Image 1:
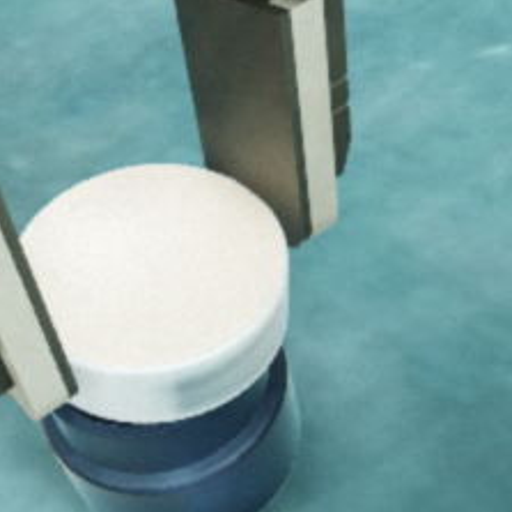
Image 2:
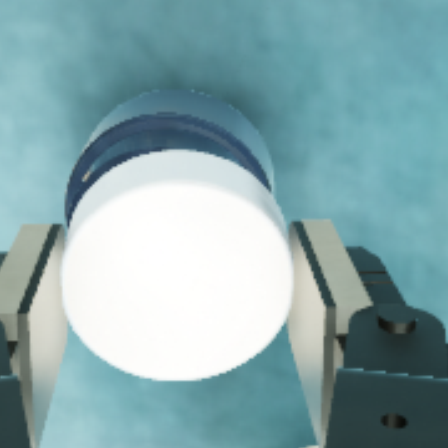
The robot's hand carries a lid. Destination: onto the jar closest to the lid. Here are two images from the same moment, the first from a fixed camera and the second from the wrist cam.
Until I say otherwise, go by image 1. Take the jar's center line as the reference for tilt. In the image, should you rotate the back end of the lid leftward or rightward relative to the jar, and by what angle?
Leftward, 7°
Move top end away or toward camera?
away
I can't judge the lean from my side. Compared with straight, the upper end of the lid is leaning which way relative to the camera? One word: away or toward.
toward
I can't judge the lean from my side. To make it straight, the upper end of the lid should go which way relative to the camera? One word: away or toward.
away
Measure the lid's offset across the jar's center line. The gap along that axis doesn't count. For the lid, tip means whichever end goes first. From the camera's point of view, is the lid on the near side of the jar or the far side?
The far side.
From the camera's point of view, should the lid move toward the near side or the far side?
Toward the near side.
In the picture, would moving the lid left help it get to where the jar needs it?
Yes
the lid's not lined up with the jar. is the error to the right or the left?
to the right
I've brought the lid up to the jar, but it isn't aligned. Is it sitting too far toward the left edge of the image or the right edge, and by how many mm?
The right edge, 3.1 mm
